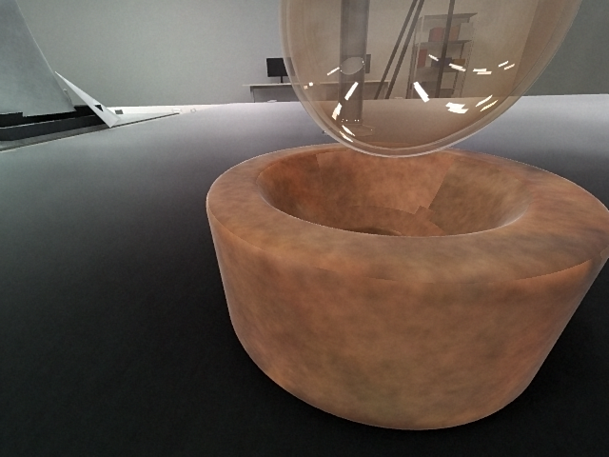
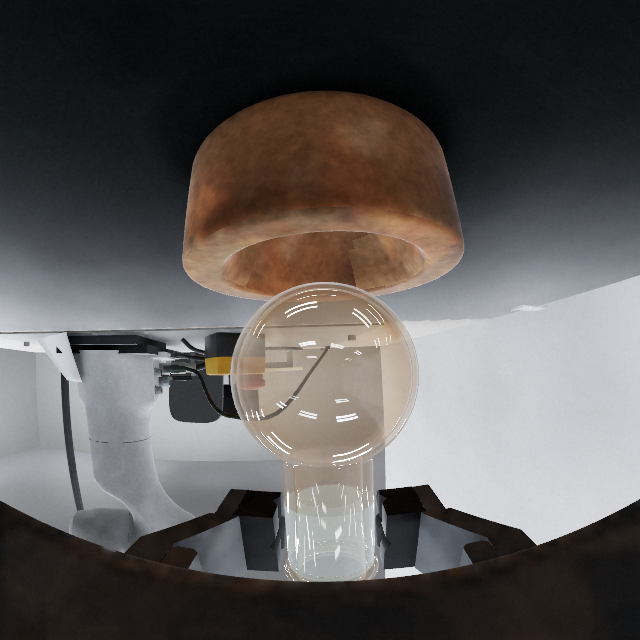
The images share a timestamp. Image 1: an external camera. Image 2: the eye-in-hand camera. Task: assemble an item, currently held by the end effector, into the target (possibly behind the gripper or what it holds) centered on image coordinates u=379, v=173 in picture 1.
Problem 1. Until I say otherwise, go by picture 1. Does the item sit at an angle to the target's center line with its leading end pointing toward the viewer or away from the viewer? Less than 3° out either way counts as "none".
none

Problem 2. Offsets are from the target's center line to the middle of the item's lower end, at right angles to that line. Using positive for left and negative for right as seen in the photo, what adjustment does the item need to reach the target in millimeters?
+2 mm

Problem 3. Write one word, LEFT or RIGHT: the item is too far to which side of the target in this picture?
RIGHT

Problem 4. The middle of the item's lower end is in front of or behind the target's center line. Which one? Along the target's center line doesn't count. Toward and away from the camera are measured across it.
behind

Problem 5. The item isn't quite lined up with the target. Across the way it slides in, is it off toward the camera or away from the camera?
away
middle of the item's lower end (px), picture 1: (389, 154)
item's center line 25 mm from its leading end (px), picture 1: (408, 19)
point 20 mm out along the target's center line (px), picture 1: (390, 74)
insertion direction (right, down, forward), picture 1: [0.03, 0.88, 0.48]
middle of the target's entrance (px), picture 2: (324, 274)
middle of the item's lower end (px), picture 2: (321, 285)
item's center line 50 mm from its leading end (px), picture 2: (327, 471)
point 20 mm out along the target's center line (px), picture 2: (328, 345)
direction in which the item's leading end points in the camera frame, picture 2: [-0.03, -0.99, 0.17]
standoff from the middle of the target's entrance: 4 mm
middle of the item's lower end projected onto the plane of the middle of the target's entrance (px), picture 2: (320, 272)
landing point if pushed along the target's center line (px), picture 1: (387, 171)

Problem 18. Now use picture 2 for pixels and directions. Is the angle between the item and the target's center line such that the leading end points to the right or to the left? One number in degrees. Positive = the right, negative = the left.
0.8

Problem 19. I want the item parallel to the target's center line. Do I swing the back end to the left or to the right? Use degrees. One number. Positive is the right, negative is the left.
0.8

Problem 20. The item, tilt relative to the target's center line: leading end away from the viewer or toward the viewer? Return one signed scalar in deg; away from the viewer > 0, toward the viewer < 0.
1.1

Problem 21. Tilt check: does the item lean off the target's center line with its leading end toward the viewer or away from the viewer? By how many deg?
away, 1.1°
